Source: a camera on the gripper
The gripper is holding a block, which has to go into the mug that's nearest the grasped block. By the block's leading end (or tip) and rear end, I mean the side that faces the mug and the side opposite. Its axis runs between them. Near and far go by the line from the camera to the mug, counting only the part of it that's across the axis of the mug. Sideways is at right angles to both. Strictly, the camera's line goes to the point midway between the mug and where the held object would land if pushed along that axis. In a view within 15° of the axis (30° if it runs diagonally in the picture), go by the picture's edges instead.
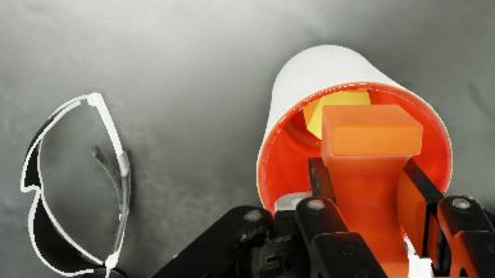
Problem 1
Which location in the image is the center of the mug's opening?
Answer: (355, 176)

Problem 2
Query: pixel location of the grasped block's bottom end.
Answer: (356, 177)

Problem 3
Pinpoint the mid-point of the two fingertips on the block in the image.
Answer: (358, 179)

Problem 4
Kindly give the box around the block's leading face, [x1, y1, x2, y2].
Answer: [318, 103, 399, 244]

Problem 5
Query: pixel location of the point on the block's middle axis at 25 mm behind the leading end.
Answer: (369, 205)

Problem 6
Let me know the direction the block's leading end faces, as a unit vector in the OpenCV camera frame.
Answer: [-0.03, -0.29, 0.96]

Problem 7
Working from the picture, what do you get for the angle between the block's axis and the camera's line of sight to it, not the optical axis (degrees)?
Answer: 25.3 deg

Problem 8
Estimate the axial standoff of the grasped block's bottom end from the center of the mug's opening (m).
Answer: 0.0201 m

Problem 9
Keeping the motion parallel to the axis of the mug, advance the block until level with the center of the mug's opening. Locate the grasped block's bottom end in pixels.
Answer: (348, 155)

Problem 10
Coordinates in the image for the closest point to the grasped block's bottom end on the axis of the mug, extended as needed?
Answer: (364, 200)

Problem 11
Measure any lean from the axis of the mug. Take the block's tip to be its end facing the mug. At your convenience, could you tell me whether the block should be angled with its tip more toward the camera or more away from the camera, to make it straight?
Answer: Toward

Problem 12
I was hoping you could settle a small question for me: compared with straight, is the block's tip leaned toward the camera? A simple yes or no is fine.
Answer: No

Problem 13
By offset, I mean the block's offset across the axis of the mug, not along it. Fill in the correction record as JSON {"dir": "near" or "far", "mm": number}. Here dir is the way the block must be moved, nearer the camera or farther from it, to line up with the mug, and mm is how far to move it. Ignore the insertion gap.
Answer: {"dir": "far", "mm": 11.6}

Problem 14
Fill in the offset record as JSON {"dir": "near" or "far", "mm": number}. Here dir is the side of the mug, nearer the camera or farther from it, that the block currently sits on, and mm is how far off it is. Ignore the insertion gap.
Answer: {"dir": "near", "mm": 11.6}
